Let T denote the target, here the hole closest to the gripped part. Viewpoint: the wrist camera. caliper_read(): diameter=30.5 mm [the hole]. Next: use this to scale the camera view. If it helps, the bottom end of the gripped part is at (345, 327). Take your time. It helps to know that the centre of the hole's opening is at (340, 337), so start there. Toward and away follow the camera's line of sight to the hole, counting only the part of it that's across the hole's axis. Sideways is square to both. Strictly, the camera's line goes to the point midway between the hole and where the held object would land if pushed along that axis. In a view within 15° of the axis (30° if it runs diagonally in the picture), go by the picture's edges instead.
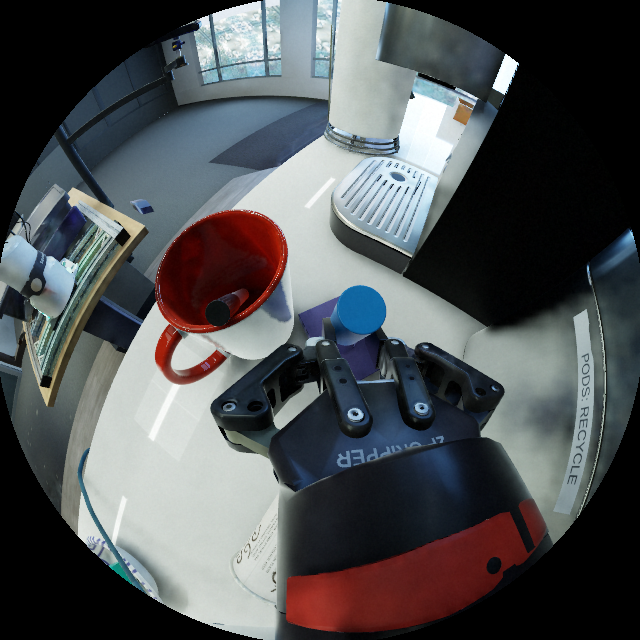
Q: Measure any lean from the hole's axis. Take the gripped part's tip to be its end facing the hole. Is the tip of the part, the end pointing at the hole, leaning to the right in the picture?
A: No
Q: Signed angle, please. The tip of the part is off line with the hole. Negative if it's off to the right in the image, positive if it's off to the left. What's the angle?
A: 4°
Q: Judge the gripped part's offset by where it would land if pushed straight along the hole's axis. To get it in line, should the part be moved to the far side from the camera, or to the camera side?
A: To the camera side, 3 mm.
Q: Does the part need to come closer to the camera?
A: Yes.
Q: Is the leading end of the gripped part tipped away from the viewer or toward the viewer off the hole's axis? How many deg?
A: away, 7°
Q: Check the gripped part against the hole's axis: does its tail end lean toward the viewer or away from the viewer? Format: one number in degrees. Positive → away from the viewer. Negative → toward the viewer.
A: -7
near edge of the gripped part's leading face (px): (337, 343)
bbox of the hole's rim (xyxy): [323, 322, 356, 354]
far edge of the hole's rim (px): (346, 323)
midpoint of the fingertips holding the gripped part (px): (348, 328)
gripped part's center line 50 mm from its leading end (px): (358, 312)
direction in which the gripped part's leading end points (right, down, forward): [-0.05, 0.21, 0.98]
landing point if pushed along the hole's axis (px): (341, 335)
